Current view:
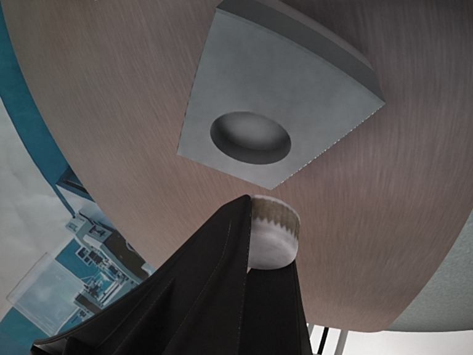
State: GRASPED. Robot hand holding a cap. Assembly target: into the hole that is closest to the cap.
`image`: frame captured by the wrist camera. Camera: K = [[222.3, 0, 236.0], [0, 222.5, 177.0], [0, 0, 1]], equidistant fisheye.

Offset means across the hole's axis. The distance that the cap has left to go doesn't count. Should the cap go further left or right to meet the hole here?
left
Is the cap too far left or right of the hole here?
right
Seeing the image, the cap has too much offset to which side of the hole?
The right
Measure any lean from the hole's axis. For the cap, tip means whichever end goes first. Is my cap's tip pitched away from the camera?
Yes.
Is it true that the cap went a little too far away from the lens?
Yes
